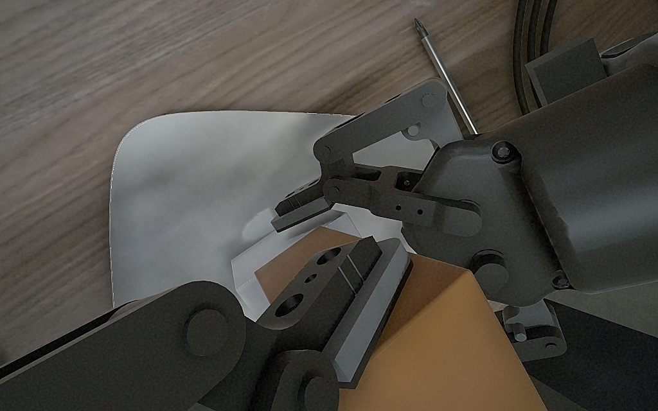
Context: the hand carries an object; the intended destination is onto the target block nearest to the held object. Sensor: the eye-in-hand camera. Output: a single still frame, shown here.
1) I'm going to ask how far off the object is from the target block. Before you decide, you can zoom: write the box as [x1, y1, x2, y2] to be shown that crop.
[140, 1, 550, 411]
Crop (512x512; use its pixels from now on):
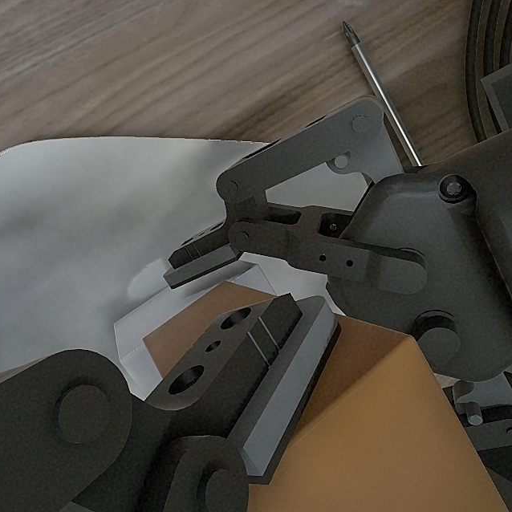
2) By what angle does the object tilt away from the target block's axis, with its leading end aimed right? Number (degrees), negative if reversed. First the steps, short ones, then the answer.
Leading end at [222, 365]
50 mm back along its center line: [276, 416]
If it were straight, that would be at [274, 421]
The difference has a component of 2.4 px right
At about 3.44 px/mm, that's 2.4 / 3.44 = 0.7 mm
Its back end leans asin(0.7 / 50) = 1° that way, so its leading end points left
Answer: -1
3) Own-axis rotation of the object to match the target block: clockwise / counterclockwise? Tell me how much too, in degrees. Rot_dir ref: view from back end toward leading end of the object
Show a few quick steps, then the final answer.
Across its leading end, its midline runs from [182, 396] to [260, 335]
Matched to the target block, that would run from [181, 396] to [260, 335]
So it's rolled about 0°
Answer: 0 degrees
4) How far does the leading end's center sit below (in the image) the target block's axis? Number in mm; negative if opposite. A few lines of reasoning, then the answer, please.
Leading end at [222, 365], target block at [233, 373]
Gap along the axis ≈ 7.5 mm
Pushed straight on, it lands at [217, 359]
Its miss has a component of 16.1 px up in the image
Scale that way ≈ 2.45 px/mm
Offset = 16.1 / 2.45 = 6.6 mm
Answer: -6.6
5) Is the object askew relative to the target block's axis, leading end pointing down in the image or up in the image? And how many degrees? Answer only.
2 degrees down
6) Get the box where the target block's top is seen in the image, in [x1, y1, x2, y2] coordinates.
[117, 262, 332, 486]
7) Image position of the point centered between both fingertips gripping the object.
[356, 437]
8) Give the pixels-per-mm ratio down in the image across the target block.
2.4
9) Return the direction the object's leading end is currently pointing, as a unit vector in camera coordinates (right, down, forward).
[-0.32, -0.03, 0.95]
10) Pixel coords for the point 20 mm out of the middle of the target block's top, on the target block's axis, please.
[250, 391]
